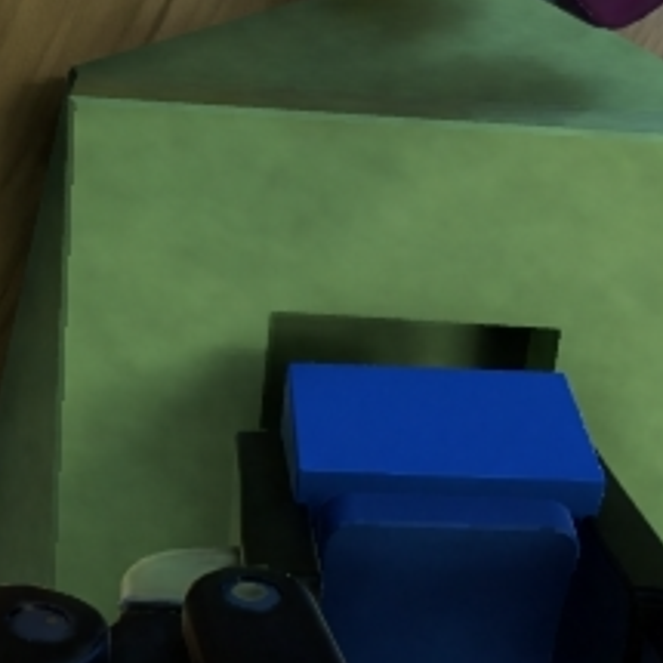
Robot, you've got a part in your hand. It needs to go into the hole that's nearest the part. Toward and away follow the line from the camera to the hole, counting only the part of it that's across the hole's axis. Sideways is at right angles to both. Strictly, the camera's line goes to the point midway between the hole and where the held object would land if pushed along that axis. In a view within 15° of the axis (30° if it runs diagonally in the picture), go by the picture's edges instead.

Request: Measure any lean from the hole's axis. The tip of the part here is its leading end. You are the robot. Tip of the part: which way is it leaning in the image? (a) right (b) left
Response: a
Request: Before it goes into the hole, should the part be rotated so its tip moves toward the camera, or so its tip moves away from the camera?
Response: It should be rotated so its tip moves away from the camera.
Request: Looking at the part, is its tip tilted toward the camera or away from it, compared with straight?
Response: toward
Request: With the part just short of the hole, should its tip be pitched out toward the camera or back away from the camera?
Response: Back away from the camera
